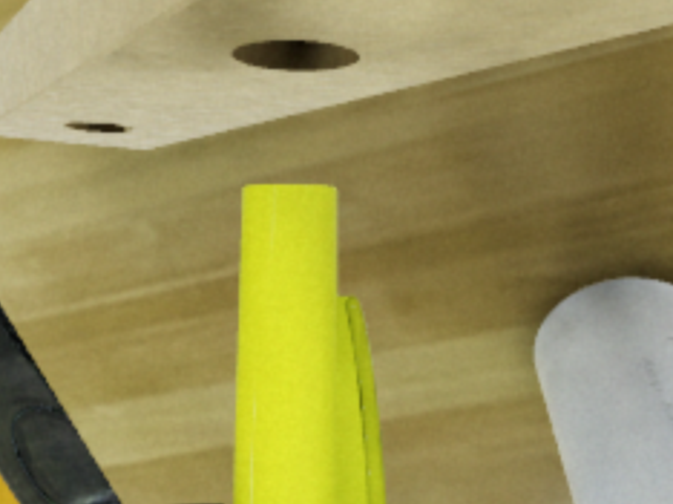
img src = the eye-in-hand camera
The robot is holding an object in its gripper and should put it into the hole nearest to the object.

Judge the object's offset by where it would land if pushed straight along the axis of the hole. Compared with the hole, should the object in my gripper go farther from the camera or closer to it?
It should go closer to the camera.
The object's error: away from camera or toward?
Away from the camera.
